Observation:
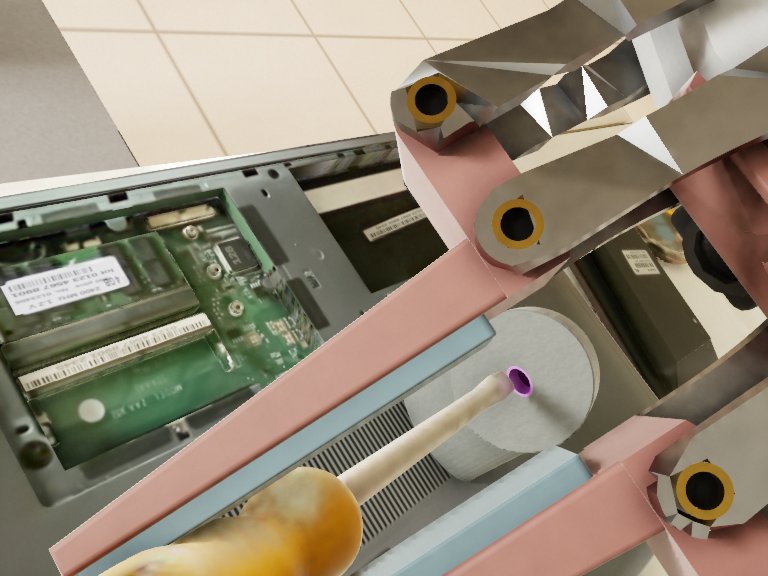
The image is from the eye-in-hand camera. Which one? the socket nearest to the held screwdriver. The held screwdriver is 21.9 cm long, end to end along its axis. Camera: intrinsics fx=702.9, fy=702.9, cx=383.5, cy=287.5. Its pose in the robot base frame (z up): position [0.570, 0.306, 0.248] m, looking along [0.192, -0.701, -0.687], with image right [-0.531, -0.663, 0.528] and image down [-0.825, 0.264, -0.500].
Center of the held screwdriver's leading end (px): (507, 379)
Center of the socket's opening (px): (519, 381)
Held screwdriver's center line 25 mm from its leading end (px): (487, 395)
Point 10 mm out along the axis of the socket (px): (514, 385)
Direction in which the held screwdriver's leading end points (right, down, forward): [0.40, -0.06, 0.91]
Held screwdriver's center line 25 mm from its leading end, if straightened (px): (491, 391)
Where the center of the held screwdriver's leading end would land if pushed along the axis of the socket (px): (509, 378)
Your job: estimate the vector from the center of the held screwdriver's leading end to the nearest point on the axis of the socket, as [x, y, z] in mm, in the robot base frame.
[-2.6, -1.0, 2.0]
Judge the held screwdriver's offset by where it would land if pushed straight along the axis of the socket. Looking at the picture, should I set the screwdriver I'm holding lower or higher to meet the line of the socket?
lower
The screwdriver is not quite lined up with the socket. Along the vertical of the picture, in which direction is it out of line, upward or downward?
Upward
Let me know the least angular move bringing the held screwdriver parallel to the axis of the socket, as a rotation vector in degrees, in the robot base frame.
[4, 0, -1]
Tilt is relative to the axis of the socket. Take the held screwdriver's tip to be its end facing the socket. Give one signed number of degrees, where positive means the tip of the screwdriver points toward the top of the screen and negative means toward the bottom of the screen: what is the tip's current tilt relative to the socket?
3
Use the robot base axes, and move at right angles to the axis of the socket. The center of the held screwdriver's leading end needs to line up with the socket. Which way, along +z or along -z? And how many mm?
2.0 mm +z
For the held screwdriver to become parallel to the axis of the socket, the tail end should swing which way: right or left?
Right
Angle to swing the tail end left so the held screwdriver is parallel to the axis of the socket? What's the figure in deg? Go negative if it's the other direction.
-3
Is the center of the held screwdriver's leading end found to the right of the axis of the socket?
No
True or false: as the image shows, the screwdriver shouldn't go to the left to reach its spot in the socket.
True
